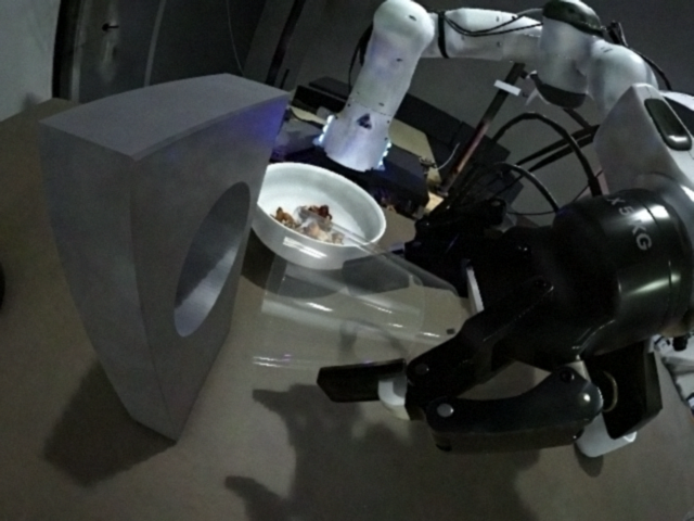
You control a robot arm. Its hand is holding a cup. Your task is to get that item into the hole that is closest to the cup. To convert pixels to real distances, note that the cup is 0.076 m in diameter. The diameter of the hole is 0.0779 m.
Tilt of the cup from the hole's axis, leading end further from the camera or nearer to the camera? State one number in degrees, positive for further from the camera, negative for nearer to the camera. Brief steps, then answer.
Leading end at (275, 284)
50 mm back along its center line: (375, 313)
If it were straight, that would be at (372, 321)
The difference has a component of 0.6 px nearer to the camera
At about 0.57 px/mm, that's 0.6 / 0.57 = 1.1 mm
Its tail end leans asin(1.1 / 50) = 1° that way, so its leading end points further from the camera
Final answer: 1
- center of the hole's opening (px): (215, 260)
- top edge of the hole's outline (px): (248, 187)
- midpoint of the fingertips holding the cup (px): (326, 327)
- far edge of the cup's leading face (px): (280, 286)
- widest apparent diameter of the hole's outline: 166 px
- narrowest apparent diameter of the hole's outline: 46 px
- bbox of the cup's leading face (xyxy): [250, 205, 299, 362]
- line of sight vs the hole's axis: 74°
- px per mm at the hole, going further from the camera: 0.6
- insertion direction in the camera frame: [-0.92, -0.38, -0.13]
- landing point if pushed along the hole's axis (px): (216, 259)
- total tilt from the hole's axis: 5°
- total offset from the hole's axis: 0.8 mm
